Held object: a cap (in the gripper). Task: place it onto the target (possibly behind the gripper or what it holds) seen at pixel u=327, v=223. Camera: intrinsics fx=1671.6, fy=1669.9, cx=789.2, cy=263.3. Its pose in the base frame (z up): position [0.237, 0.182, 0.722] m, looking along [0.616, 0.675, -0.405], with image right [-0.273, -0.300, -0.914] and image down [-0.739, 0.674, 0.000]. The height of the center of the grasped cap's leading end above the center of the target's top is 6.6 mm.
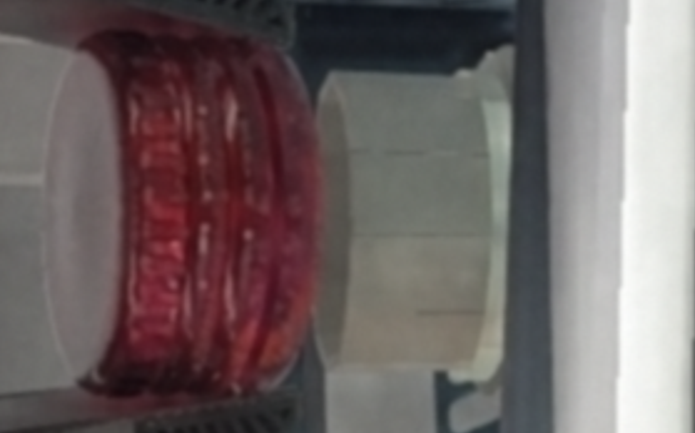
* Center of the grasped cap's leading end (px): (265, 217)
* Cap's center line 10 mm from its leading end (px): (170, 216)
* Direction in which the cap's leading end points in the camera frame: [0.80, 0.00, 0.60]
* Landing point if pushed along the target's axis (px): (328, 218)
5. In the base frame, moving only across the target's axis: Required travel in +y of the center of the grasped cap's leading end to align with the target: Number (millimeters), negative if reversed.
0.5
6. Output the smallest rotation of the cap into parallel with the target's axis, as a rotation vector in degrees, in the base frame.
[-10, 9, 0]
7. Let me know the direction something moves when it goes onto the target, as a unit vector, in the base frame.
[0.00, 0.00, -1.00]
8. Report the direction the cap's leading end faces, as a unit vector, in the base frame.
[0.15, 0.17, -0.98]
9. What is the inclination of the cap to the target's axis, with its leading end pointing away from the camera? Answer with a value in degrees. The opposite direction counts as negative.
13
